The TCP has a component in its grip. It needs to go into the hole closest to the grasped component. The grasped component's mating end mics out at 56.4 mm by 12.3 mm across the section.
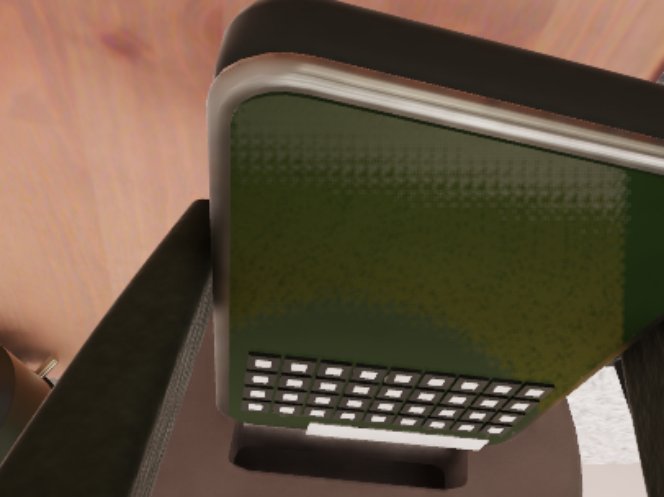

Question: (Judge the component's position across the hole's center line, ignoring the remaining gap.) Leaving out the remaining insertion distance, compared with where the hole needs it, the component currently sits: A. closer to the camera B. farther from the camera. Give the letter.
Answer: A
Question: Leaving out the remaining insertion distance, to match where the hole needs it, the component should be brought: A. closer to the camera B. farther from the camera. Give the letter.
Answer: B
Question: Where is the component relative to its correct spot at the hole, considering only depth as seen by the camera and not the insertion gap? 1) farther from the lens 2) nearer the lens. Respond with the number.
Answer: 2
